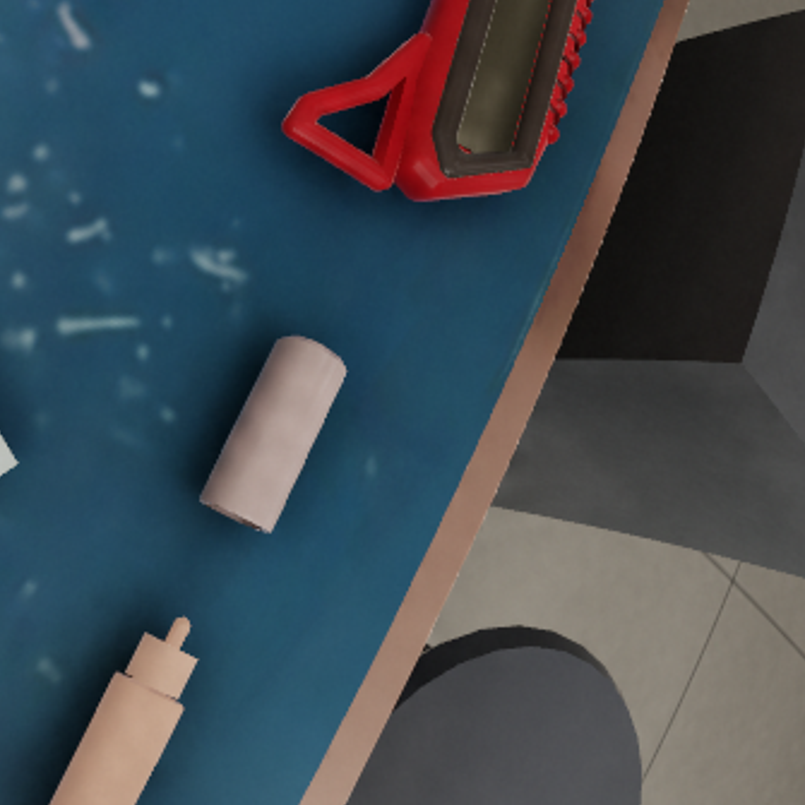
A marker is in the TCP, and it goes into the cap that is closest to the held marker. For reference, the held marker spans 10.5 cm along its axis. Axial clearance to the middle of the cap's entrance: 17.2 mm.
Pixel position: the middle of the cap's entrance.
(234, 516)
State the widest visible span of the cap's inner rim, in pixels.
63
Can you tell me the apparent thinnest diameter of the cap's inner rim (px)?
5
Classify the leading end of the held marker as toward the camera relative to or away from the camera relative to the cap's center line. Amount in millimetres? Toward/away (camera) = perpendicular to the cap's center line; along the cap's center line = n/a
Hard to tell from this view: somewhere between 13.0 mm toward and 6.0 mm away. I'd look again from closer, or from another side.
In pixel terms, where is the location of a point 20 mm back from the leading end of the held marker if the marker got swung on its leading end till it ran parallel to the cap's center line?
(130, 734)
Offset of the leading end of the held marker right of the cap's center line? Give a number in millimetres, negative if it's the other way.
0.0
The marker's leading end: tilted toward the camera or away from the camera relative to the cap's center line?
Away
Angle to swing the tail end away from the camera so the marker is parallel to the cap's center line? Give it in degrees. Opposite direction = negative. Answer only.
+4
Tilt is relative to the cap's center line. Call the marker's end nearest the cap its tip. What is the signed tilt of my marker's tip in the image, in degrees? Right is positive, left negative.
2°
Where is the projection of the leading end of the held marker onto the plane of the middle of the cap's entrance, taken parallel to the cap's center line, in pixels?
(234, 516)
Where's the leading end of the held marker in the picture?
(185, 618)
